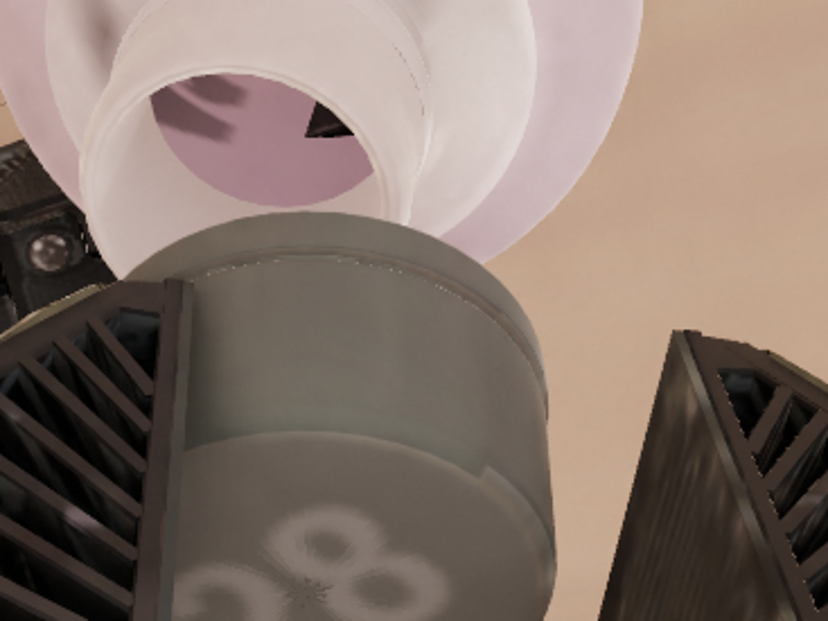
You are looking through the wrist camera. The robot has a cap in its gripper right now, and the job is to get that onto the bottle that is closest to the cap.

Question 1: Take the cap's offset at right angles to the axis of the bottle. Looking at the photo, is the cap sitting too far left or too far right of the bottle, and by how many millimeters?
Too far right, 8.3 mm

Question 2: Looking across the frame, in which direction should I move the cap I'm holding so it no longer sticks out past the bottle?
To the left.

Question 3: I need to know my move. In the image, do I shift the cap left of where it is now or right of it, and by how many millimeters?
Left of it, 8.3 mm

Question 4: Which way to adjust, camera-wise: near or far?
Near.

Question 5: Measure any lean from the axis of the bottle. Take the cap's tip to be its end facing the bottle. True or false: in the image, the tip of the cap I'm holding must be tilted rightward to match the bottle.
True

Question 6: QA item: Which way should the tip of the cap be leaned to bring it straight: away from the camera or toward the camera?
The tip should be leaned 10° away from the camera.

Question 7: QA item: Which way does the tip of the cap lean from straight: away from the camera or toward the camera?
The tip leans 10° toward the camera.

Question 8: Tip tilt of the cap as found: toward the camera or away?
As found, the tip is tilted 10° toward the camera.
